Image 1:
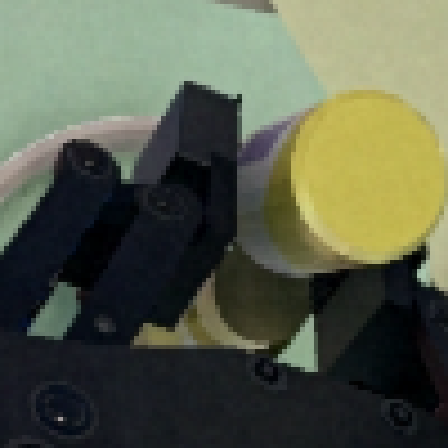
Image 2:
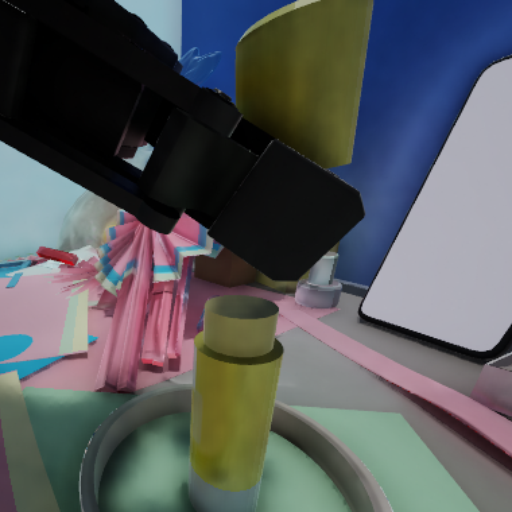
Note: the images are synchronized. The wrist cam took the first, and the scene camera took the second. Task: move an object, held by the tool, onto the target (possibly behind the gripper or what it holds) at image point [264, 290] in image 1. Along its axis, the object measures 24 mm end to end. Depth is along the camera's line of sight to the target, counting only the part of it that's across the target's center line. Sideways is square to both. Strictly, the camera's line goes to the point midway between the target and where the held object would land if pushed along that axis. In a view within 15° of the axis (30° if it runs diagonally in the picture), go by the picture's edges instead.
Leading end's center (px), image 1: (296, 198)
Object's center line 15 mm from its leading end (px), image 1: (343, 183)
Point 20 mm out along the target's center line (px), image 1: (311, 267)
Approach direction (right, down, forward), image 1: [-0.37, 0.20, 0.91]
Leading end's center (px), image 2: (288, 172)
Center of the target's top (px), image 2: (240, 305)
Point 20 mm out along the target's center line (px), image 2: (249, 215)
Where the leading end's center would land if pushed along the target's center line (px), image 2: (270, 298)
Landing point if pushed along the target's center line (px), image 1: (231, 237)
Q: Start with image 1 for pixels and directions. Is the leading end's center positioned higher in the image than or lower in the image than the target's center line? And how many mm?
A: Higher, 9.3 mm
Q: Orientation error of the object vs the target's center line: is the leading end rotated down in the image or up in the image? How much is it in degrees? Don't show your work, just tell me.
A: Up, 6°
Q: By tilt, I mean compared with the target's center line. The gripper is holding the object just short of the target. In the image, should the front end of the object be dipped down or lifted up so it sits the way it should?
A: down
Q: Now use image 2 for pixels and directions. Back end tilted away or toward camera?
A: toward
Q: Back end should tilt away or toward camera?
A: away
